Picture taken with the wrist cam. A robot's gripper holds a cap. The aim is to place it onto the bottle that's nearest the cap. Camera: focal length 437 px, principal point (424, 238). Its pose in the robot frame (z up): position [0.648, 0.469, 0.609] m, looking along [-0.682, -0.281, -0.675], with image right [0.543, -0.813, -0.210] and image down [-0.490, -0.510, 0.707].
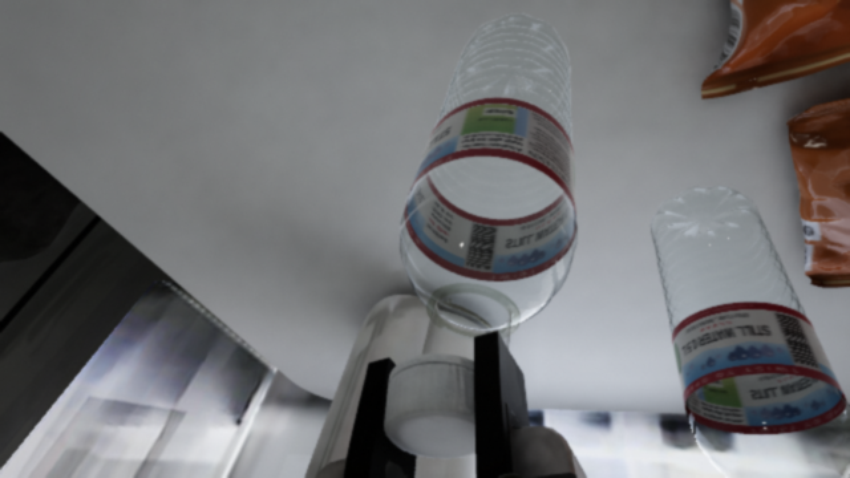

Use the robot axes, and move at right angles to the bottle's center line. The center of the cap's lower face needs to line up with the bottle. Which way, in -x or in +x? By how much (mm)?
+x, 1.1 mm
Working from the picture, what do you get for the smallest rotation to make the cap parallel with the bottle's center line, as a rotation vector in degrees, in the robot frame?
[-4, -9, 0]
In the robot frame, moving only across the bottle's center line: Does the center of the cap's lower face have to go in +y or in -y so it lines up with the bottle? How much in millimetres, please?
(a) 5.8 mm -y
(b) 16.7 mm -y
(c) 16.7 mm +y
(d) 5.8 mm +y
a
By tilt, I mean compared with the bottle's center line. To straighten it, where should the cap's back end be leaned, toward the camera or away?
It should be leaned away from the camera.
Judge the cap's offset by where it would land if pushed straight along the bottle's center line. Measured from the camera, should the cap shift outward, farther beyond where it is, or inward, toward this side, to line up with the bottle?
Outward
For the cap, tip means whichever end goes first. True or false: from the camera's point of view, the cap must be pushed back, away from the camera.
True
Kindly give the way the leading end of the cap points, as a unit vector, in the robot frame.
[-0.16, 0.08, -0.98]
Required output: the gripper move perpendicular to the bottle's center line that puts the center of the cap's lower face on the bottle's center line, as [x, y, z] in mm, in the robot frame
[1.1, -5.8, 0.0]
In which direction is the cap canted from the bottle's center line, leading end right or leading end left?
left
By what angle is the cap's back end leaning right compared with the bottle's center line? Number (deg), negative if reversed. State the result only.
8
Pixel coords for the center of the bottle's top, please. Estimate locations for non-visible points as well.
(472, 316)
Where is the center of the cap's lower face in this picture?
(440, 383)
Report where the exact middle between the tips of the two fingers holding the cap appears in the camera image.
(443, 365)
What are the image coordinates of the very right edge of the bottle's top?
(519, 326)
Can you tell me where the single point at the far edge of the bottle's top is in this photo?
(467, 340)
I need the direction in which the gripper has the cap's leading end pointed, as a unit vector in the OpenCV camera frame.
[0.06, -0.66, 0.75]
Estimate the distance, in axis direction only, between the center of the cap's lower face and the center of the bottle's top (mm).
25.0 mm
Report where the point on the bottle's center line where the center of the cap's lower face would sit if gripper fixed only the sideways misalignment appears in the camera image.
(459, 391)
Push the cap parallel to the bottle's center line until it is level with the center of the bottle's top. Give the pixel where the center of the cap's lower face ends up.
(455, 309)
